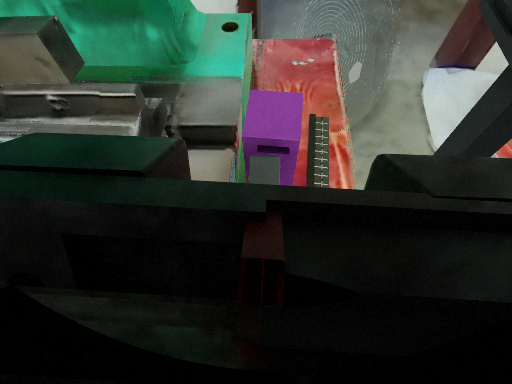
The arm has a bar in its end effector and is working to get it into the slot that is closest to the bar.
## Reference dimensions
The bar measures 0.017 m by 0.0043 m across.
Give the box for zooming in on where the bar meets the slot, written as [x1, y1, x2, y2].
[230, 100, 330, 200]
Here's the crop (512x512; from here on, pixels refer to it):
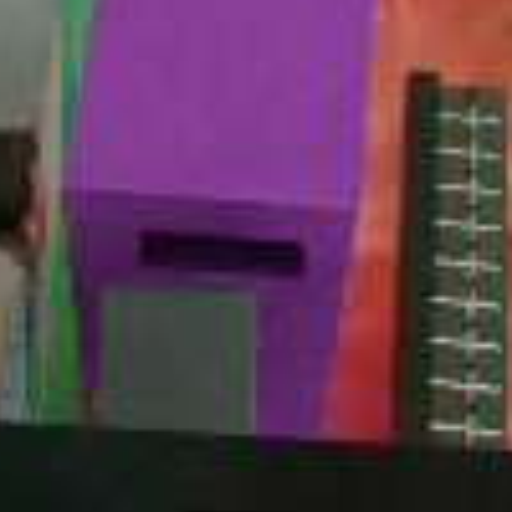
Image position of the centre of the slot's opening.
(219, 254)
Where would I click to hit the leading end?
(179, 282)
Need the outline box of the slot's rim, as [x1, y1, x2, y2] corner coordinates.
[134, 231, 306, 279]
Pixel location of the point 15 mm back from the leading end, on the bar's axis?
(175, 414)
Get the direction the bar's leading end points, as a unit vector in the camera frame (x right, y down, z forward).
[0.04, -0.97, 0.26]
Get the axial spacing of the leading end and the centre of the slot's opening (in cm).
0.74 cm
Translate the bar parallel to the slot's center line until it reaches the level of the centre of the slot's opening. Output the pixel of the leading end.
(186, 229)
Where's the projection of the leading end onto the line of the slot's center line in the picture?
(213, 307)
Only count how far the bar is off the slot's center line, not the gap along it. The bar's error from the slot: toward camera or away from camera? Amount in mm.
Toward camera, 3.9 mm.
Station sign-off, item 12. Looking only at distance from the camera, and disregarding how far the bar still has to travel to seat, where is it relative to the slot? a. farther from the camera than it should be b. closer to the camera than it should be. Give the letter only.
b
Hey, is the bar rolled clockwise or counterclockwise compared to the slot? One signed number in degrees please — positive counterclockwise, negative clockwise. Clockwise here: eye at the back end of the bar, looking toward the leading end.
2
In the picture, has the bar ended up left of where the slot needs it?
Yes
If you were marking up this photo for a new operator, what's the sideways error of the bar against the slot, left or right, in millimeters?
Left, 4.1 mm
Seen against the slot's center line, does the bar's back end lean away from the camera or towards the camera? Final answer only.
away
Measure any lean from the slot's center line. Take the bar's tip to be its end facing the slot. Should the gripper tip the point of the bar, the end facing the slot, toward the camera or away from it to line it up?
Away from it
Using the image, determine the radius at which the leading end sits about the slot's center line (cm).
0.56 cm
